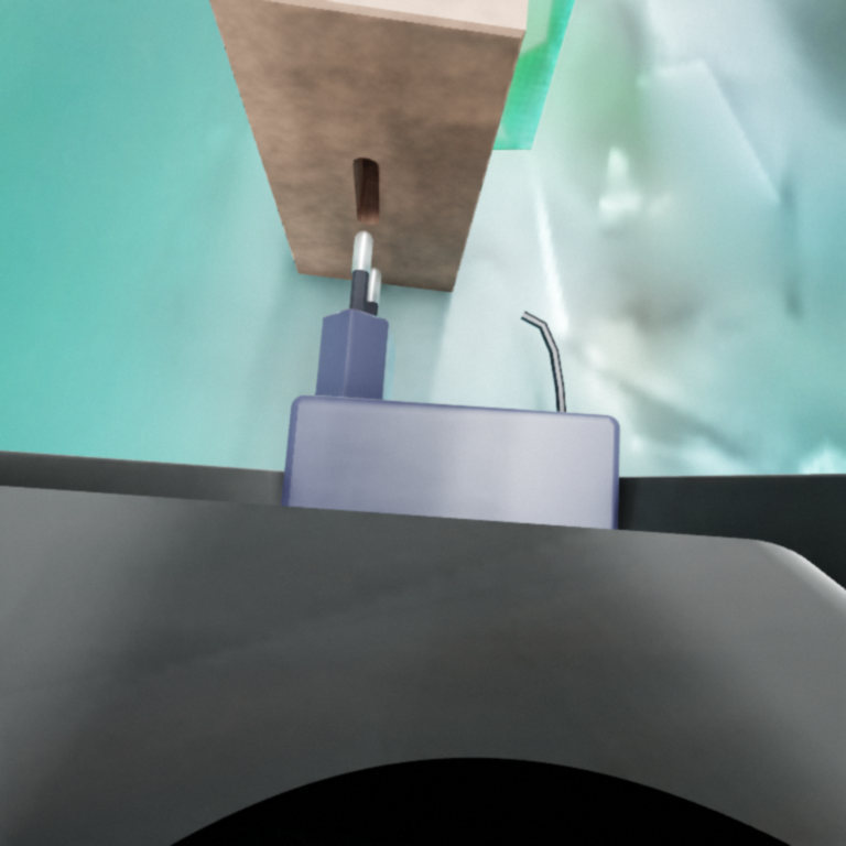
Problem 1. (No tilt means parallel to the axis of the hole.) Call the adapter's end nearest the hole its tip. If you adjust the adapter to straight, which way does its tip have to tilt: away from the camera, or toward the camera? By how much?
Away from the camera, 4.9 degrees
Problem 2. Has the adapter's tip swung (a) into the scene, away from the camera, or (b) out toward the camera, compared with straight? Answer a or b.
b
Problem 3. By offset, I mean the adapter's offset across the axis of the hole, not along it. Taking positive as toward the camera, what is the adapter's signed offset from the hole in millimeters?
-4.0 mm
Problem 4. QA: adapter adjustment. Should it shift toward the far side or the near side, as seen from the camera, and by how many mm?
Near side, 4.0 mm
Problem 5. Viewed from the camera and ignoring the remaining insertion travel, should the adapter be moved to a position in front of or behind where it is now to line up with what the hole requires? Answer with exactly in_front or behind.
in_front
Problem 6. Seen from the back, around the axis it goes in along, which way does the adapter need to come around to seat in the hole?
Clockwise
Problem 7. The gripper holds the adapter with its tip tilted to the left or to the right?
The tip is tilted to the left.
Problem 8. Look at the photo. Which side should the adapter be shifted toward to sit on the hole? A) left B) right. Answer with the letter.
A
